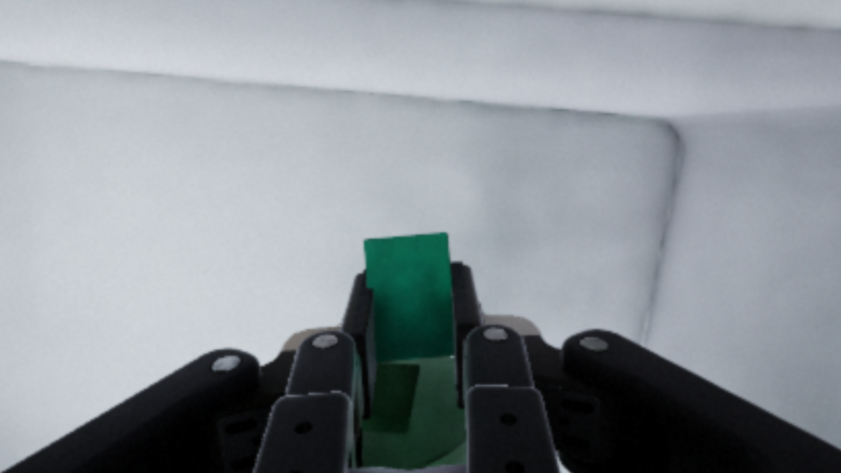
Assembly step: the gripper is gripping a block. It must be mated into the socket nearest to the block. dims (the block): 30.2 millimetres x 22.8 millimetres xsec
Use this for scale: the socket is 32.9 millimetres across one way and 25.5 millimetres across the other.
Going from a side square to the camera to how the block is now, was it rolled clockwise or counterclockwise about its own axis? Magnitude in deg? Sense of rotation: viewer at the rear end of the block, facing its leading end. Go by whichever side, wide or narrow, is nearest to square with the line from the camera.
Clockwise, 2 degrees
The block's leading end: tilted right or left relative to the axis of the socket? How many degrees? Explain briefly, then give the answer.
Leading end at x=417, y=347
30 mm back along its center line: x=408, y=245
If it were straight, that would be at x=417, y=249
The difference has a component of 7.1 px left
At about 3.45 px/mm, that's 7.1 / 3.45 = 2.1 mm
Its rear end leans asin(2.1 / 30) = 4° that way, so its leading end points right
Answer: Right, 4 degrees
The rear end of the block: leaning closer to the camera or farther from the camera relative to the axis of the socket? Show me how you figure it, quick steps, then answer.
If it were straight, the block would be seen about 62° from end-on
It's seen about 78° from end-on
Its rear end leans 78 - 62 = 16° farther from the camera, so its leading end points closer to the camera
Answer: Farther
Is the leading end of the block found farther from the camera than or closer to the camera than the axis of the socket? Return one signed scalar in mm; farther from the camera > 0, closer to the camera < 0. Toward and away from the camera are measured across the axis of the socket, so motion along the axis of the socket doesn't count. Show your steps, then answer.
Leading end at x=417, y=347, socket at x=370, y=392
Gap along the axis ≈ 11.2 mm
Pushed straight in, it lands at x=417, y=381
Its miss has a component of 9.9 px farther from the camera
Scale that way ≈ 1.96 px/mm
Offset = 9.9 / 1.96 = 5.1 mm
Answer: 5.1
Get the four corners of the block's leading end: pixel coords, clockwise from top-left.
x=383, y=339, x=453, y=333, x=458, y=356, x=372, y=363
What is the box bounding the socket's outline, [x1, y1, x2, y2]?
[308, 360, 420, 433]
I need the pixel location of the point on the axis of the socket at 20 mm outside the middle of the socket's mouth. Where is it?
x=369, y=328
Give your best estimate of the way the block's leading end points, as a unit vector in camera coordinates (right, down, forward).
[0.09, 0.99, -0.07]
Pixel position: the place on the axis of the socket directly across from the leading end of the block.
x=369, y=357
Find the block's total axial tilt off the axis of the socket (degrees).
17 degrees
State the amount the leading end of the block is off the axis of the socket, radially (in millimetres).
14.6 mm
